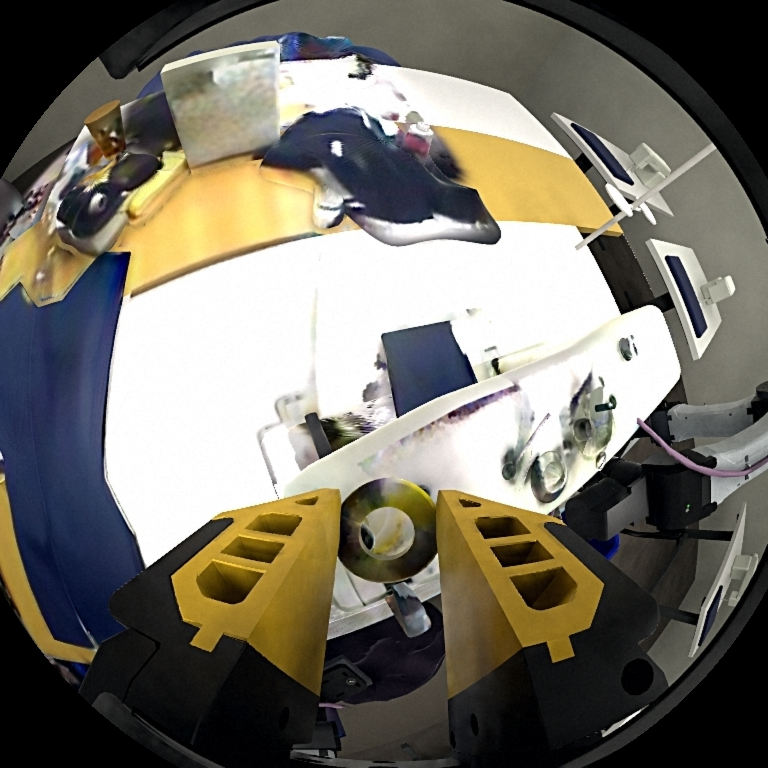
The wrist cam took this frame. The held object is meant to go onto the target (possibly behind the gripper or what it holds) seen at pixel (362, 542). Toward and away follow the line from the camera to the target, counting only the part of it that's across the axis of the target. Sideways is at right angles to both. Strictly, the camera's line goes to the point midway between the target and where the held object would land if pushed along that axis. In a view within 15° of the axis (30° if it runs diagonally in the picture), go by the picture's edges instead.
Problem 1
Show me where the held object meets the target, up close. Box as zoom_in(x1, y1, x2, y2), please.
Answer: zoom_in(310, 430, 500, 620)
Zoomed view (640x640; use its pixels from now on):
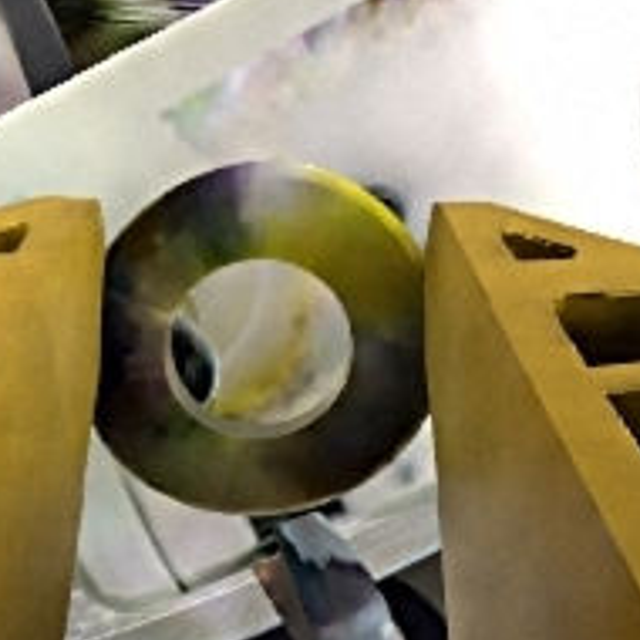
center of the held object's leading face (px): [256, 337]
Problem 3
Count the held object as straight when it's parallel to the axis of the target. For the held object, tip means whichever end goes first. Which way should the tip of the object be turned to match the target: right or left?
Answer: Left
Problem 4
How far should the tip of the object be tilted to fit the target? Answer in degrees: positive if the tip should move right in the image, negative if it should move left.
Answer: -11°
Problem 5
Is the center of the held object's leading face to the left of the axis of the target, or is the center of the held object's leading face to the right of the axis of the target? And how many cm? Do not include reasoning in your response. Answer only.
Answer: 0.96 cm right
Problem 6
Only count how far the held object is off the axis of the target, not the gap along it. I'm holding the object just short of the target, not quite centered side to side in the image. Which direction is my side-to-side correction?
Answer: Leftward.
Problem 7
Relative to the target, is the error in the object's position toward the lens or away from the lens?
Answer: Toward the lens
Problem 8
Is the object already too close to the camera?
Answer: Yes
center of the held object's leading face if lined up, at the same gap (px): [204, 426]
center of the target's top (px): [175, 378]
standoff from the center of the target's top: 1.63 cm
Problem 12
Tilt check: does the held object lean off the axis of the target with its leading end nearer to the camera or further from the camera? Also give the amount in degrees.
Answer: 12 deg further
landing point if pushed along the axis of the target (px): [220, 300]
